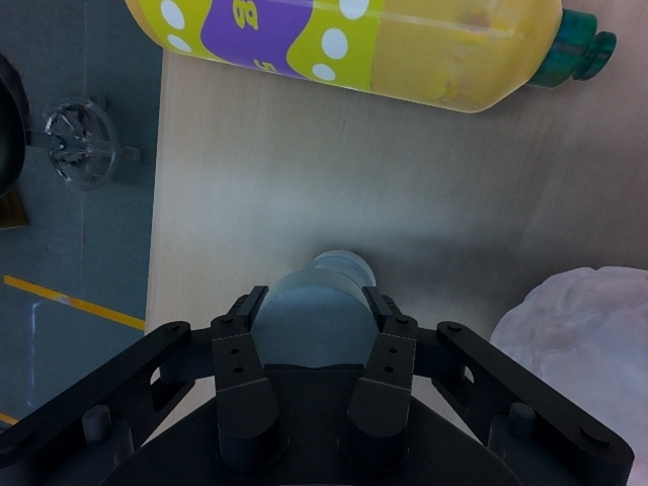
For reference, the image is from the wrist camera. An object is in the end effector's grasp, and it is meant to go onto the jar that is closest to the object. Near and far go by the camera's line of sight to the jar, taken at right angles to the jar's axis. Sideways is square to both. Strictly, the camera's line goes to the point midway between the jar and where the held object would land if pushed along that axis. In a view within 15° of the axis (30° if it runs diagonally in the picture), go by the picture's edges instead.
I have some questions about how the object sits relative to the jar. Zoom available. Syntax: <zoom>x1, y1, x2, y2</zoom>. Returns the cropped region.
<zoom>210, 190, 400, 380</zoom>
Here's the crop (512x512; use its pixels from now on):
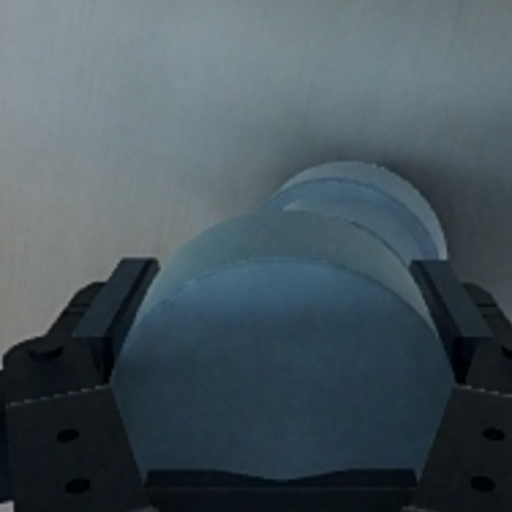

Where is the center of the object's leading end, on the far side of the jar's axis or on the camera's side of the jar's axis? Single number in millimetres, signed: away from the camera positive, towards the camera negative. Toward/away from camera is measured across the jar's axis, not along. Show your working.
Leading end at (284, 352), jar at (321, 310)
Gap along the axis ≈ 32.3 mm
Pushed straight on, it lands at (320, 286)
Its miss has a component of 20.9 px towards the camera
Scale that way ≈ 4.18 px/mm
Offset = 20.9 / 4.18 = 5.0 mm
So: -5.0

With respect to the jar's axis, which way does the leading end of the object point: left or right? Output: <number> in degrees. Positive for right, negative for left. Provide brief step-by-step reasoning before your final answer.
Leading end at (284, 352)
20 mm back along its center line: (283, 415)
If it were straight, that would be at (251, 410)
The difference has a component of 30.3 px right
At about 6.57 px/mm, that's 30.3 / 6.57 = 4.6 mm
Its back end leans asin(4.6 / 20) = 13° that way, so its leading end points left
So: -13

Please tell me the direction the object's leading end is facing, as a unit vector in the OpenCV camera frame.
[-0.02, -0.21, 0.98]

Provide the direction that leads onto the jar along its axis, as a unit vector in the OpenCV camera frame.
[0.22, -0.18, 0.96]

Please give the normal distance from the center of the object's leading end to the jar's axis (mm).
5.7
